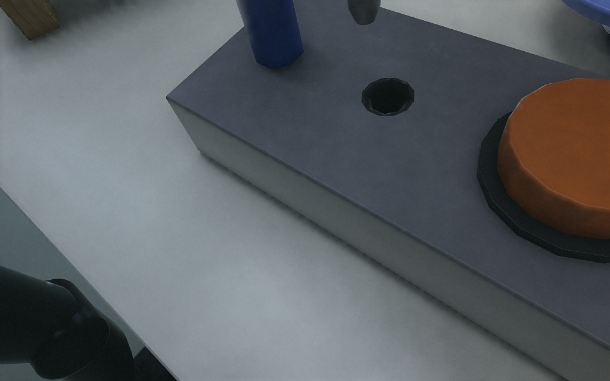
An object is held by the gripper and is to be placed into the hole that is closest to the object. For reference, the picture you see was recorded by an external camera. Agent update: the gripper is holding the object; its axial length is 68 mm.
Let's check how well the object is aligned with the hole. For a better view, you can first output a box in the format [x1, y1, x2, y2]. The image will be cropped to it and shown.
[290, 0, 480, 190]
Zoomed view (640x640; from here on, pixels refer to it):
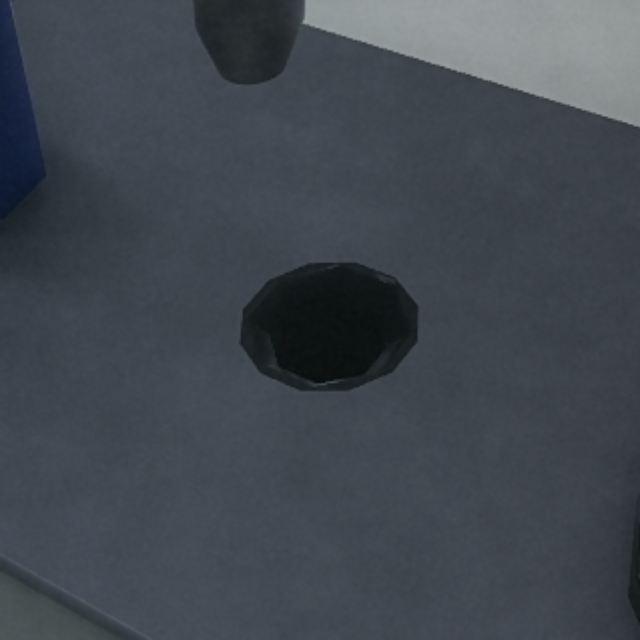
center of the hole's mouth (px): [328, 324]
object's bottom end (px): [252, 70]
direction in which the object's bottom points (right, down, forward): [0.16, 0.63, 0.76]
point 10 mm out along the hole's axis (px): [328, 236]
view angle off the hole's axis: 44.1 deg
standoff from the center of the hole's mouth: 23 mm
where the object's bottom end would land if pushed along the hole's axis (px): [265, 294]

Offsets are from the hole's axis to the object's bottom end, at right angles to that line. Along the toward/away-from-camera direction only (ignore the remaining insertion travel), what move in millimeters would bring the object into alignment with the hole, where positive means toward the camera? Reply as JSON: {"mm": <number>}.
{"mm": 4}

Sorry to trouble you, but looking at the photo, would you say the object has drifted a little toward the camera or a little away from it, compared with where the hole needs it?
away

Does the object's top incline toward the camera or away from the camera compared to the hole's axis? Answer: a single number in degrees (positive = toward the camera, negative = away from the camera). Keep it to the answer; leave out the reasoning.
-7.3
